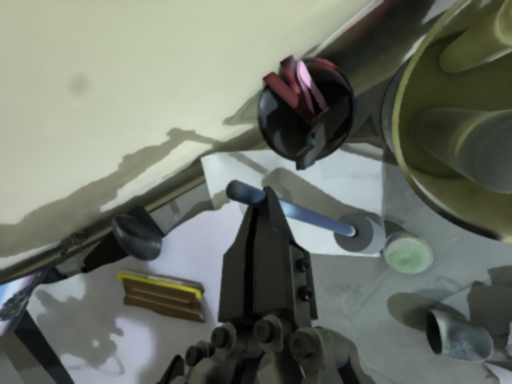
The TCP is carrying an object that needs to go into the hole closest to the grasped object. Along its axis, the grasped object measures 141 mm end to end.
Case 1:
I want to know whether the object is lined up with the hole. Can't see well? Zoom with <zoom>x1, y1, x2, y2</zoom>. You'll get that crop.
<zoom>300, 170, 400, 270</zoom>
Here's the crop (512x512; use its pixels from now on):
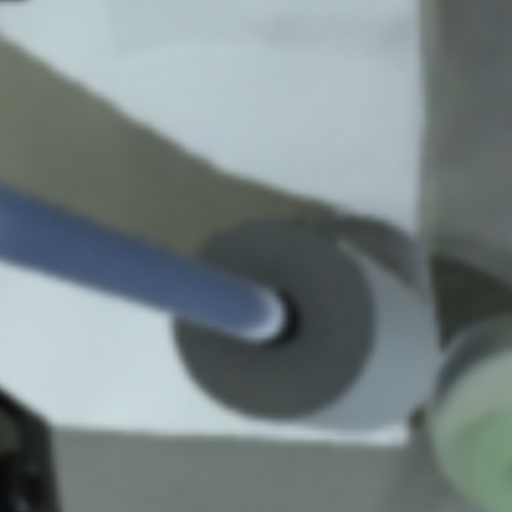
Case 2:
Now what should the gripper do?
Swing the object's rear end 4° closer to the camera, pivoting on its leading end. Then guide it straight in.
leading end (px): [259, 313]
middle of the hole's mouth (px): [269, 318]
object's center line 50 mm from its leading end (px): [125, 266]
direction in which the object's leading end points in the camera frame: [0.62, 0.24, 0.75]
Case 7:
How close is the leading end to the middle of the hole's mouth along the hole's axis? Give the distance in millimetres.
Hard to tell from this far: roughly 0 to 10 mm. A closer look would settle it.
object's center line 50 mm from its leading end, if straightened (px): [147, 272]
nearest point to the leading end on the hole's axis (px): [259, 314]
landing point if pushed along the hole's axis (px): [269, 317]
